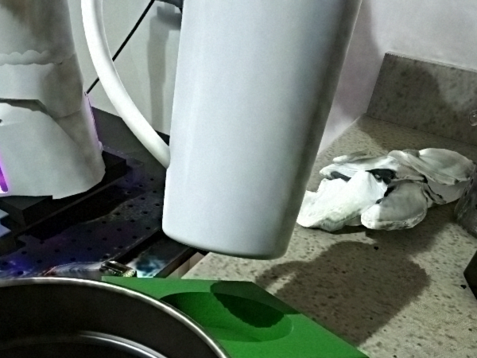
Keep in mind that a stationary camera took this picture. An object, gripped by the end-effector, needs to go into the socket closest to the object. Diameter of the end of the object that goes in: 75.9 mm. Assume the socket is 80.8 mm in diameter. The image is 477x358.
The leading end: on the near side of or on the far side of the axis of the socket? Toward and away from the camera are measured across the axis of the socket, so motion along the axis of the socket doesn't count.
Far side
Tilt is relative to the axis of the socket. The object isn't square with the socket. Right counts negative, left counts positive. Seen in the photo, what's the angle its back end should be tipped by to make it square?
3°
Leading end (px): (223, 244)
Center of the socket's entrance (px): (223, 313)
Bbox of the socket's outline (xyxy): [154, 291, 293, 341]
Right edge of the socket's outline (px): (294, 323)
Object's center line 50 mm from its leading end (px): (242, 152)
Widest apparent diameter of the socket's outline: 140 px
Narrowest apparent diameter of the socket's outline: 45 px
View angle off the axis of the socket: 72 deg
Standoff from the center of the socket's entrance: 3.72 cm
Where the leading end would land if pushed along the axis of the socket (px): (214, 305)
